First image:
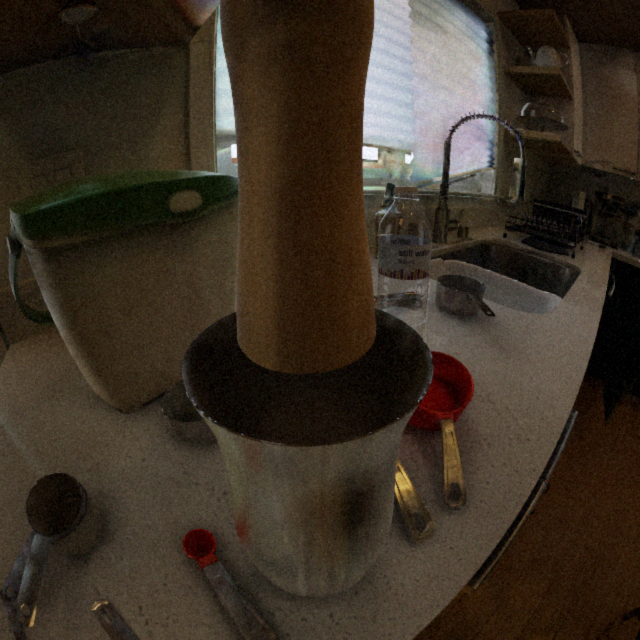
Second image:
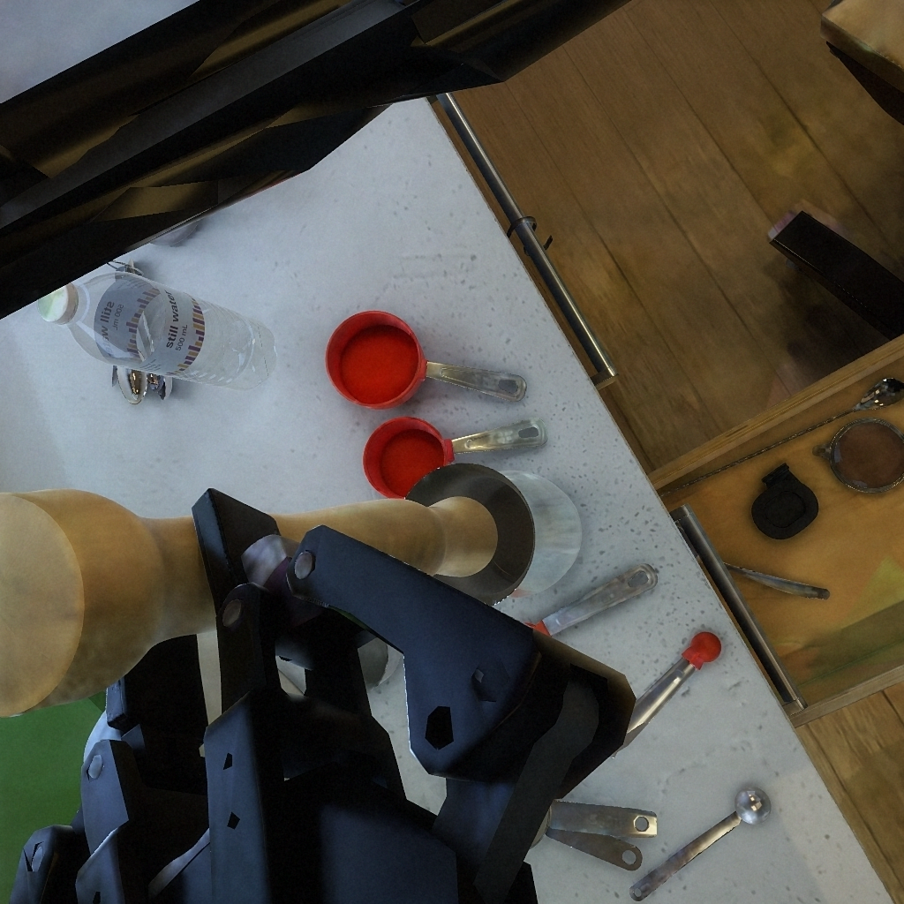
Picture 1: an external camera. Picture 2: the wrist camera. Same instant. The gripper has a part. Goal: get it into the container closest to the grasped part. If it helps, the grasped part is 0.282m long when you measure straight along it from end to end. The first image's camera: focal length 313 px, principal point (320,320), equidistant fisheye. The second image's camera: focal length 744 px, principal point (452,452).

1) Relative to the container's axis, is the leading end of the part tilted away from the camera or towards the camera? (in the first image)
Away

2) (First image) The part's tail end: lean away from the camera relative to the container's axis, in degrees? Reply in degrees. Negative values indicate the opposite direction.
-2

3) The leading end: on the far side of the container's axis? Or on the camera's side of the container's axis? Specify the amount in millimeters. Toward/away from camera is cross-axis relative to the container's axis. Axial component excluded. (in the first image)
0.2 mm to the far side
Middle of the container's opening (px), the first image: (306,350)
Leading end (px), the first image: (306,334)
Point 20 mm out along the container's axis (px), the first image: (305,291)
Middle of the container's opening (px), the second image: (463,536)
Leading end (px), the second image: (459,536)
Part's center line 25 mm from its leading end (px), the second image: (445,538)
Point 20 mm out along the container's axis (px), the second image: (451,537)
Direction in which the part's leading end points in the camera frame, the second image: [0.30, 0.06, 0.95]
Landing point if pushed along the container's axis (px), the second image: (463,536)
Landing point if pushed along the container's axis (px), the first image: (307,349)

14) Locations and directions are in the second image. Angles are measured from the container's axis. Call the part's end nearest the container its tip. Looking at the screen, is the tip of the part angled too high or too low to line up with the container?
Too high

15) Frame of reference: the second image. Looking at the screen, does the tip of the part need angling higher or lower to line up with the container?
Lower
